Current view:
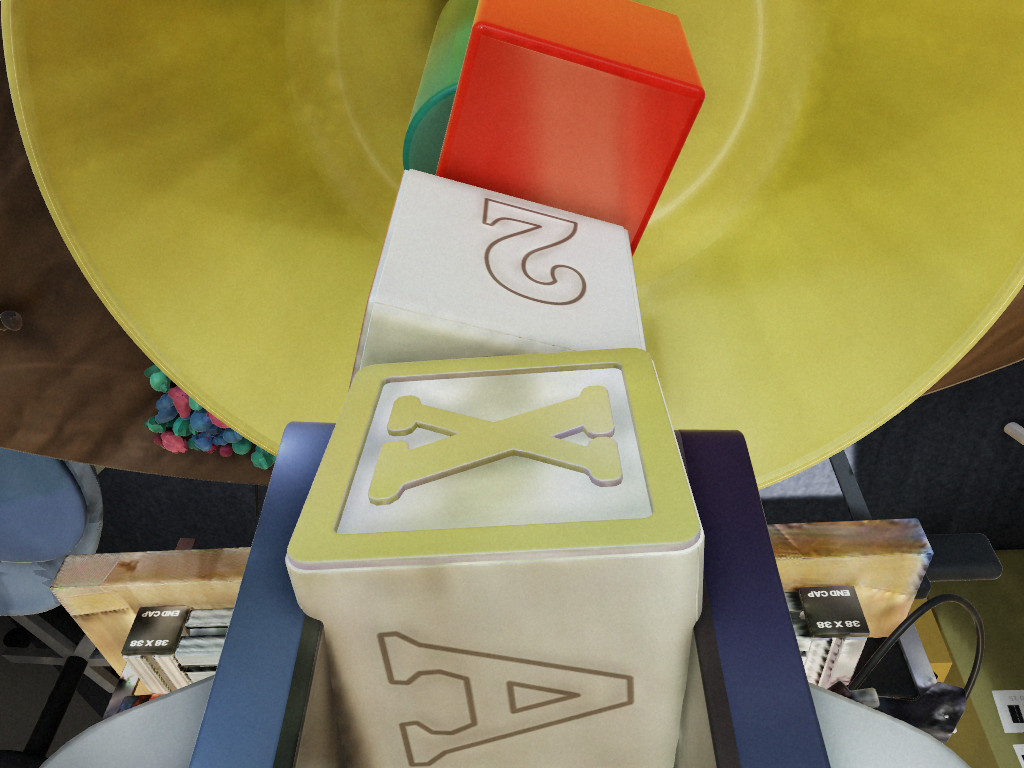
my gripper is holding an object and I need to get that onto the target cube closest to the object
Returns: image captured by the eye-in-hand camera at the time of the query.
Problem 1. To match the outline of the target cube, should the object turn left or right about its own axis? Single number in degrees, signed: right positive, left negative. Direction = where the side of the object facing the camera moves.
22
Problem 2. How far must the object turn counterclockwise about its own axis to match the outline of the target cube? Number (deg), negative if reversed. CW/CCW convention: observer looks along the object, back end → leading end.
-22
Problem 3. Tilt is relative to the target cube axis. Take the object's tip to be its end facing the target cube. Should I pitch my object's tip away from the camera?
No.
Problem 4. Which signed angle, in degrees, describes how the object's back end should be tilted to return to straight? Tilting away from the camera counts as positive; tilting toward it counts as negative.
+12°
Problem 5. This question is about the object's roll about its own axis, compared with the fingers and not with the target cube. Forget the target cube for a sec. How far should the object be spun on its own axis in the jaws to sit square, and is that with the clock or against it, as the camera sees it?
6 degrees with the clock
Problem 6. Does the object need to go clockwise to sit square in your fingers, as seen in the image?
Yes
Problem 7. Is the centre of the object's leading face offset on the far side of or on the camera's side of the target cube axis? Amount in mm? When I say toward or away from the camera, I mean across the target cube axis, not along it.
0.2 mm to the far side
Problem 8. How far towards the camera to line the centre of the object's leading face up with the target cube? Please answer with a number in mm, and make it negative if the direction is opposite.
0.2
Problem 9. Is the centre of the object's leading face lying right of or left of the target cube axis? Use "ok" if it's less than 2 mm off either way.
Right
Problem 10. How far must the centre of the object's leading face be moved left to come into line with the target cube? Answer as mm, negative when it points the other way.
4.5
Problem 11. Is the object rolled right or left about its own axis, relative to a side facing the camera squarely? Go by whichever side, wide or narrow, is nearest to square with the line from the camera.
Left
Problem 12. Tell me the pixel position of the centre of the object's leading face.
(515, 475)
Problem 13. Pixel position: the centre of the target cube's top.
(477, 433)
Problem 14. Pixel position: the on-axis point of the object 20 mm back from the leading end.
(512, 611)
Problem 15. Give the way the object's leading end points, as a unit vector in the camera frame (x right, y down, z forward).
[0.02, -0.50, 0.87]
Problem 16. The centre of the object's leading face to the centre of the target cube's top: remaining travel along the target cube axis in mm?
5.9 mm
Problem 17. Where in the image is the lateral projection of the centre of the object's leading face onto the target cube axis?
(474, 471)
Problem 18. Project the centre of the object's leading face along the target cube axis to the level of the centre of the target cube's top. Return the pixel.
(516, 436)
